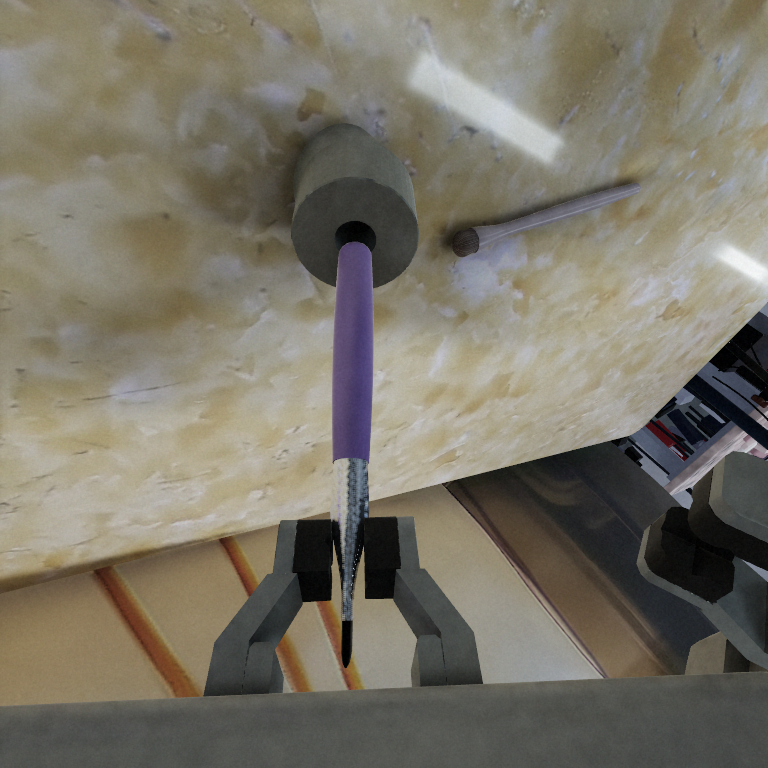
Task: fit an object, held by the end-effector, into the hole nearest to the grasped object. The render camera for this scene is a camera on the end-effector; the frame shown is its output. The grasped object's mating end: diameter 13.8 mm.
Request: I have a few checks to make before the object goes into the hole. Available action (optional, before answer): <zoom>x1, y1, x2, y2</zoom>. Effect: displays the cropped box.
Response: <zoom>240, 160, 450, 370</zoom>
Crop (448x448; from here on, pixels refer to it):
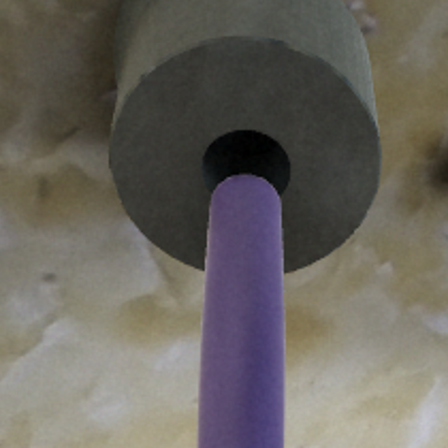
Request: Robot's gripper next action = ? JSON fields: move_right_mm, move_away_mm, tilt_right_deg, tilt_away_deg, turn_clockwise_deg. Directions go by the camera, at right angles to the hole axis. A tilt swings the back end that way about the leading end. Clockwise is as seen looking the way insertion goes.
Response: {"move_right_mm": -0.1, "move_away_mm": 4.5, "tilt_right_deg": 0, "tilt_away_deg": -16, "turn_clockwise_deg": 0}
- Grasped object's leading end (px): [246, 184]
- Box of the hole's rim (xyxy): [201, 129, 290, 209]
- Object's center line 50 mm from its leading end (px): [241, 425]
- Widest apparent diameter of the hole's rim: 90 px
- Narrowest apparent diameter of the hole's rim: 78 px
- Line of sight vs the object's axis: 49°
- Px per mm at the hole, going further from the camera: 4.5
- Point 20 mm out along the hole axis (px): [244, 232]
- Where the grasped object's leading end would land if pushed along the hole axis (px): [247, 150]
